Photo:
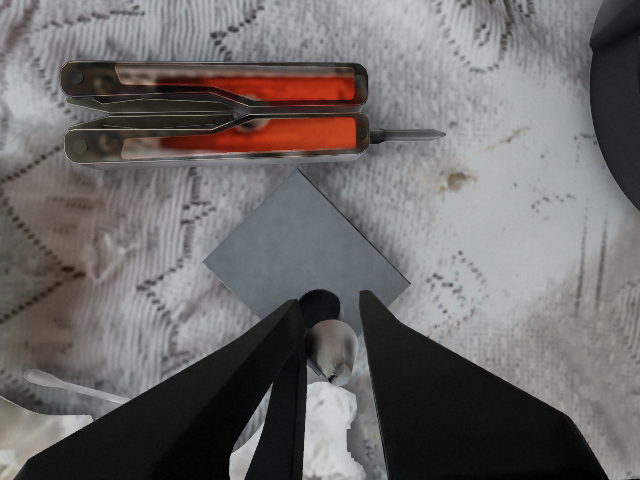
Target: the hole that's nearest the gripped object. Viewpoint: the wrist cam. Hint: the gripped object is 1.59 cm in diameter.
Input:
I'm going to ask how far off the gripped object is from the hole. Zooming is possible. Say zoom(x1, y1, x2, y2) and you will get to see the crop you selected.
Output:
zoom(240, 270, 370, 400)
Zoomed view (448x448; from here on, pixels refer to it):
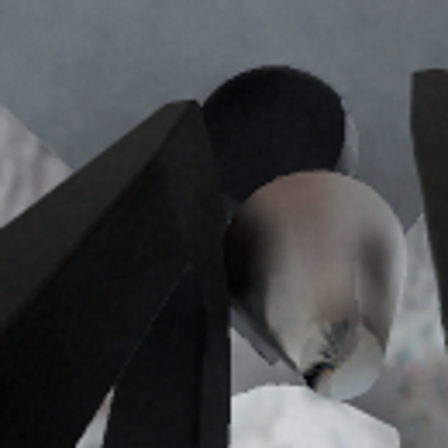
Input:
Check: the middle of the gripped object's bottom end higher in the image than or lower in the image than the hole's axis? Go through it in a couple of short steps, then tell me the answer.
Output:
Leading end at [313, 260], hole at [273, 150]
Gap along the axis ≈ 27.9 mm
Pushed straight in, it lands at [289, 180]
Its miss has a component of 29.8 px down in the image
Scale that way ≈ 9.49 px/mm
Offset = 29.8 / 9.49 = 3.1 mm
So: Lower
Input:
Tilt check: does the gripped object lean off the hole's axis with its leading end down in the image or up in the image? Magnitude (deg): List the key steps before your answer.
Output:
Leading end at [313, 260]
10 mm back along its center line: [329, 312]
If it were straight, that would be at [324, 298]
The difference has a component of 13.7 px down in the image
At about 12.68 px/mm, that's 13.7 / 12.68 = 1.1 mm
Its back end leans asin(1.1 / 10) = 6° that way, so its leading end points up in the image
So: 6° up
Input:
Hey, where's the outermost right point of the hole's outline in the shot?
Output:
[358, 149]
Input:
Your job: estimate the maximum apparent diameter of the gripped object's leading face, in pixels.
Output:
189
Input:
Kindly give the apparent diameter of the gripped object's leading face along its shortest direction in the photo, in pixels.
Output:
176
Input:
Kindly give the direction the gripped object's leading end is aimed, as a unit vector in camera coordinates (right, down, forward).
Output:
[-0.10, -0.15, 0.98]
